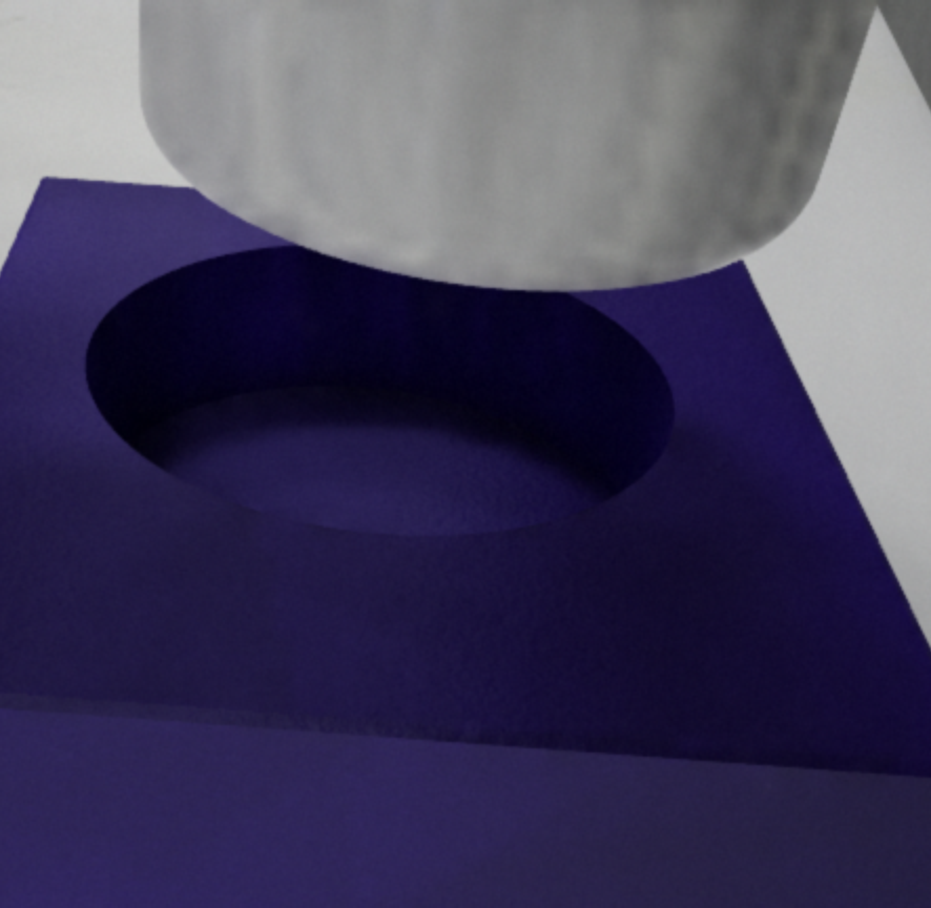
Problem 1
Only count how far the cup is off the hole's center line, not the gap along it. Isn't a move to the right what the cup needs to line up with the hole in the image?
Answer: No
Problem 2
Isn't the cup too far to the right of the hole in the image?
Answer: Yes
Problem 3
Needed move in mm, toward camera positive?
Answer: -11.7 mm
